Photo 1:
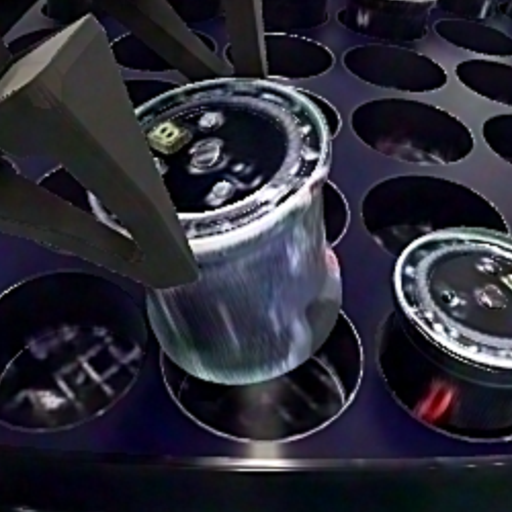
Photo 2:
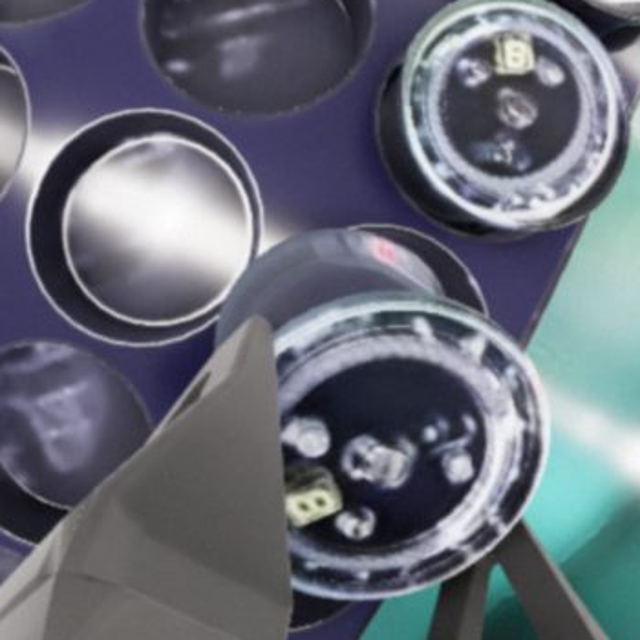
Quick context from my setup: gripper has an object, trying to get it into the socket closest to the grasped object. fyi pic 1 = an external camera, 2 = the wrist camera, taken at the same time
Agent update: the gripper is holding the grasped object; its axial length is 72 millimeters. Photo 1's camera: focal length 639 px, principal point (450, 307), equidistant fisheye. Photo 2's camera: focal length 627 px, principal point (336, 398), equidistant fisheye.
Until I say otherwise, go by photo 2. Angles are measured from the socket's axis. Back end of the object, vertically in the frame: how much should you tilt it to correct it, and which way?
12°, up
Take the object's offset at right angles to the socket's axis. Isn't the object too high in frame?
Yes
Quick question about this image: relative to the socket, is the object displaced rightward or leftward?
It's displaced leftward.
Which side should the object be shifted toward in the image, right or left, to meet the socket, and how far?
Right, 17 mm
